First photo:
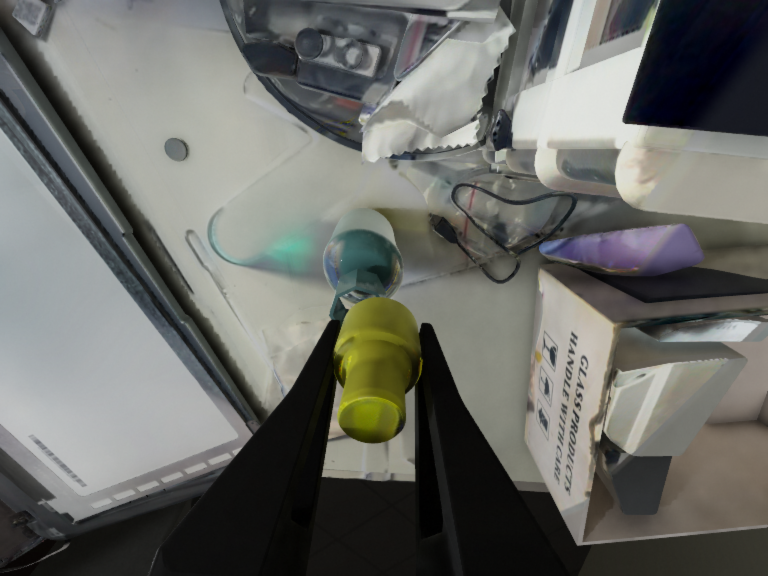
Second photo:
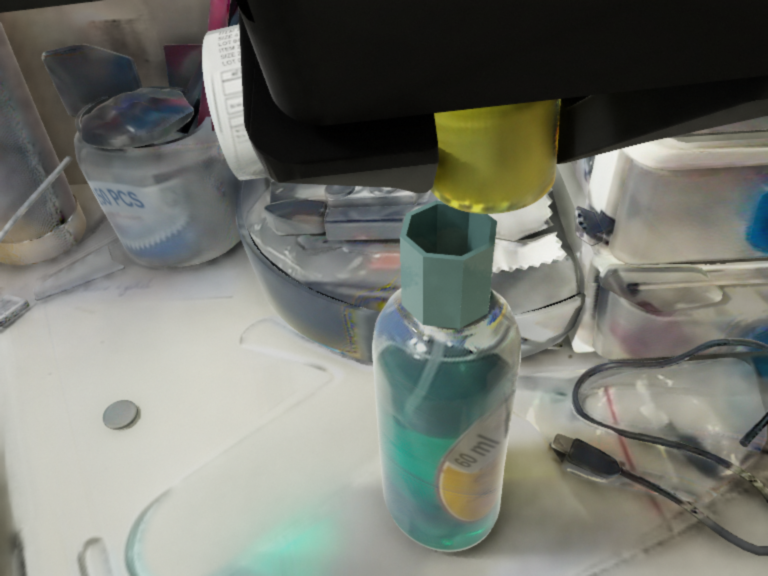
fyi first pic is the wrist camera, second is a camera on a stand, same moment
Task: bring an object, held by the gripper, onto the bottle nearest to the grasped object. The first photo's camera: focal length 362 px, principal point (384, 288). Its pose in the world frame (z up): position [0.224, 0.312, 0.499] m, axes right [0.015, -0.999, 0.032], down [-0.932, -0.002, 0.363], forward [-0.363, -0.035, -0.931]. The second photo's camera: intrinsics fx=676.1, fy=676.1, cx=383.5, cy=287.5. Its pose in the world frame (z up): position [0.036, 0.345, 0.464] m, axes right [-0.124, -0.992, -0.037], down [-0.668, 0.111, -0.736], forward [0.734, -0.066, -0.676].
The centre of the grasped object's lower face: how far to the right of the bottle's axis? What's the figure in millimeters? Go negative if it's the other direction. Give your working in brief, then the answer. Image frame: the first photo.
Leading end at (380, 332), bottle at (358, 313)
Gap along the axis ≈ 13.9 mm
Pushed straight on, it lands at (379, 315)
Its miss has a component of 20.9 px to the right
Scale that way ≈ 2.46 px/mm
Offset = 20.9 / 2.46 = 8.5 mm
Final answer: 8.5
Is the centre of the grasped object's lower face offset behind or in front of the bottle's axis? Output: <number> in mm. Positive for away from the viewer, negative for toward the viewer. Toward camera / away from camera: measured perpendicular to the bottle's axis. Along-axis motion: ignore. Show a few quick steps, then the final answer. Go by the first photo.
The first photo: leading end at (380, 332), bottle at (358, 313)
The second photo: leading end at (489, 178), bottle at (449, 228)
Let g be the gap along the axis, d the offset away from the first photo's camera, and s the offset to the right in the first photo
s ≈ 8.5 mm
In the first photo it looks 6.4 mm out along the axis: 0.43 g + 0.9 d - 0.06 s = 6.4
In the second photo it looks 11.4 mm out along the axis: 0.79 g - 0.6 d + 0.12 s = 11.4
Solving: g = 13.9 mm, d = 1.0 mm
Final answer: 1.0
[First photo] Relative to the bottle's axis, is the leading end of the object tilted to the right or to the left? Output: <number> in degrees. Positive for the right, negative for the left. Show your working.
Leading end at (380, 332)
30 mm back along its center line: (375, 378)
If it were straight, that would be at (382, 380)
The difference has a component of 6.9 px to the left
At about 3.4 px/mm, that's 6.9 / 3.4 = 2.0 mm
Its tail end leans asin(2.0 / 30) = 4° that way, so its leading end points to the right
Final answer: 4
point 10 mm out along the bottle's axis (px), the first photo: (357, 324)
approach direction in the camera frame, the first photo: [-0.03, -0.36, 0.93]
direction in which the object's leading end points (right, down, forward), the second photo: [0.11, 0.74, 0.66]
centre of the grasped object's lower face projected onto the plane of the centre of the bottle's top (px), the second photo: (485, 227)
